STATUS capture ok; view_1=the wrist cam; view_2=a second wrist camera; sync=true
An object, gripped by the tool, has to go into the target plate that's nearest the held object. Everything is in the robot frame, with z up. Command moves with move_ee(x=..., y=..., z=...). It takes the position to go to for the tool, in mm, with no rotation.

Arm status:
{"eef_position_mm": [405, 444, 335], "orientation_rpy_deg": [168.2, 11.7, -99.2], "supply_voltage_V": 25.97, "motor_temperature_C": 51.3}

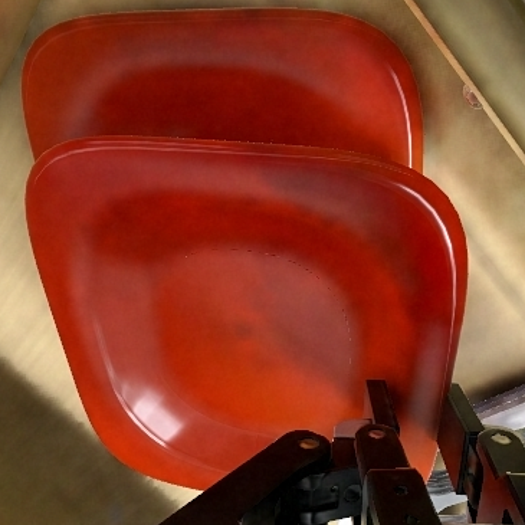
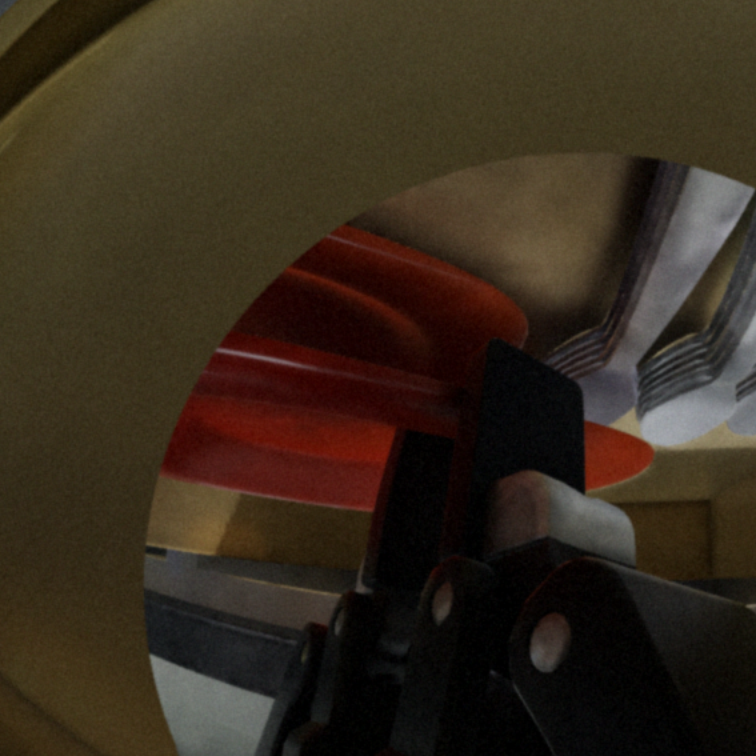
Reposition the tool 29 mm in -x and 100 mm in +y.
move_ee(x=376, y=544, z=335)
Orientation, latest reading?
[168.2, 11.7, -99.2]
